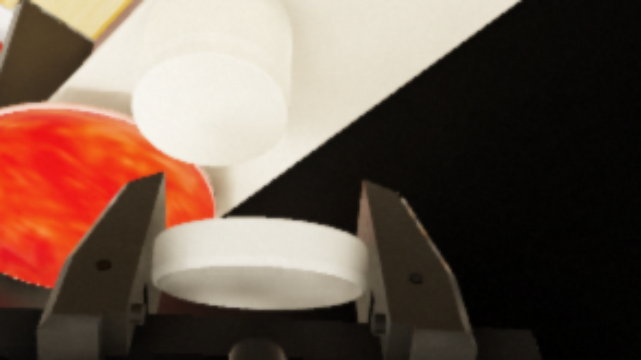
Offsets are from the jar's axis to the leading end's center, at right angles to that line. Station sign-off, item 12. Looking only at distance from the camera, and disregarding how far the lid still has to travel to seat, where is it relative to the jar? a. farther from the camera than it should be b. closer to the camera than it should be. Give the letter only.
b
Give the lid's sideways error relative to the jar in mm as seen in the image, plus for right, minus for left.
+14.2 mm
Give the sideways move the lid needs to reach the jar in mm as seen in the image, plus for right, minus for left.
-14.2 mm
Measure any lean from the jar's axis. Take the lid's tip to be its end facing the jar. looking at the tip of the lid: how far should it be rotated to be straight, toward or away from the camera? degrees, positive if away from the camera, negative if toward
+22°
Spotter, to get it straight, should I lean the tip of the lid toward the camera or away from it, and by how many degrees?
Away from the camera, 22°
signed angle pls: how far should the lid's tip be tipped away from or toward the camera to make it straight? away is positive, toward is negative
+22°
